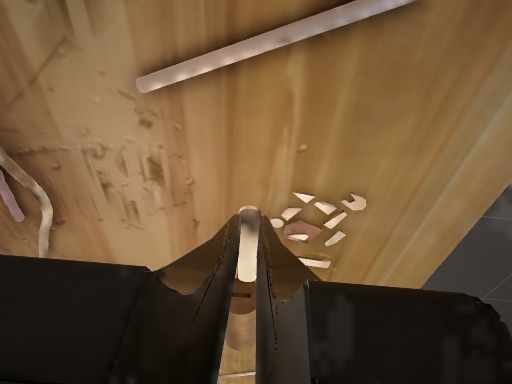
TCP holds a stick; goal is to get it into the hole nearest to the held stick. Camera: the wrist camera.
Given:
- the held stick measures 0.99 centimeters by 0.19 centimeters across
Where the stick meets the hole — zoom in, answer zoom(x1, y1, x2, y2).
zoom(200, 220, 300, 320)
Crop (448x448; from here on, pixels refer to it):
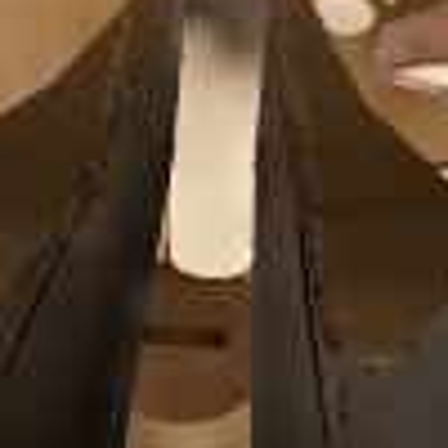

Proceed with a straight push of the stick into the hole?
Not yet. Move the stick 3 mm left and 2 mm closer to the camera. Then slide it straight in.

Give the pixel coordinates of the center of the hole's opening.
[185, 336]

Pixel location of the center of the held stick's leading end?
[209, 271]

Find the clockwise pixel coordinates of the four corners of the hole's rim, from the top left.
[144, 323], [227, 330], [226, 349], [142, 343]

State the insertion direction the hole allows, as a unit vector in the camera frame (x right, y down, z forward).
[-0.04, 0.70, 0.71]

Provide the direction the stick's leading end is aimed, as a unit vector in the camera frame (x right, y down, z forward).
[-0.05, 0.70, 0.71]

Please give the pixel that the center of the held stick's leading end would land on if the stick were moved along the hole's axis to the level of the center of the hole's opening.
[208, 322]
